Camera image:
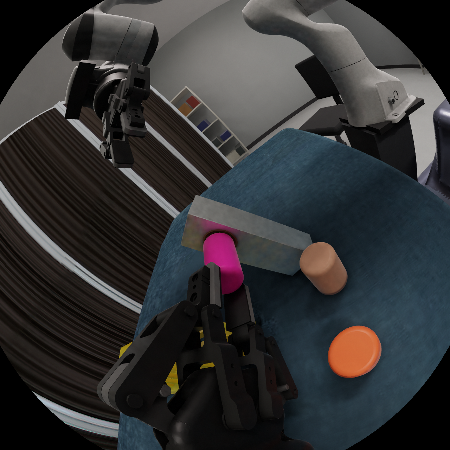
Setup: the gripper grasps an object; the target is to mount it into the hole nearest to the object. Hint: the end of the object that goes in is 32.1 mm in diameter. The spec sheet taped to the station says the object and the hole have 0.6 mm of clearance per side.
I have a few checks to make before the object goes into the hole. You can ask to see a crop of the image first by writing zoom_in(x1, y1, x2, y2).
zoom_in(160, 210, 260, 310)
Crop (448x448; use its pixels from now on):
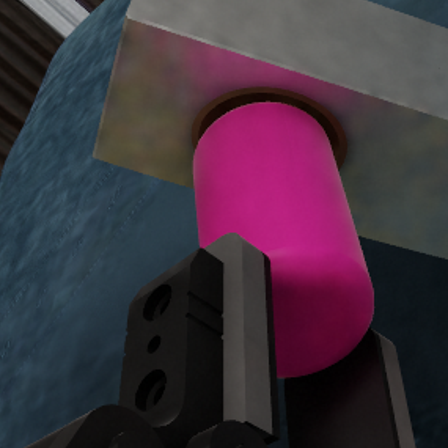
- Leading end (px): (262, 163)
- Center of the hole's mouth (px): (268, 144)
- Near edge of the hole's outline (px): (276, 93)
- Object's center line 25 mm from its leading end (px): (279, 228)
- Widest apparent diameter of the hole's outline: 142 px
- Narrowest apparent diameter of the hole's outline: 95 px
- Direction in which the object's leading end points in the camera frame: [-0.17, -0.42, 0.89]
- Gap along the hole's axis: 7.6 mm
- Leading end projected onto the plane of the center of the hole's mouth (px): (266, 139)
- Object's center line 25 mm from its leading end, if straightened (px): (248, 253)
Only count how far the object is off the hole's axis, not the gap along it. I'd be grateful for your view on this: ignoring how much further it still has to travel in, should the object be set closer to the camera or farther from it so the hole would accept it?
farther
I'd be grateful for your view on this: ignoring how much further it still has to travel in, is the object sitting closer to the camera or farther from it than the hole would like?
closer
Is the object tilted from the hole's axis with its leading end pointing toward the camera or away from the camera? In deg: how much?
18° away
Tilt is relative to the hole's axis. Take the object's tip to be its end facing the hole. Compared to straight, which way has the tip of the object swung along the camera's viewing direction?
Away from the camera
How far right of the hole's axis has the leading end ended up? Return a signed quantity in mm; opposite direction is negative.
-0.6
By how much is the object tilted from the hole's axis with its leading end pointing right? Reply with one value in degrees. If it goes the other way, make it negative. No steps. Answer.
-13
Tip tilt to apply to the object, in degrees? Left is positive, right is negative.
-13°
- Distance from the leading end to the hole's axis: 1.7 mm
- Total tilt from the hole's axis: 22°
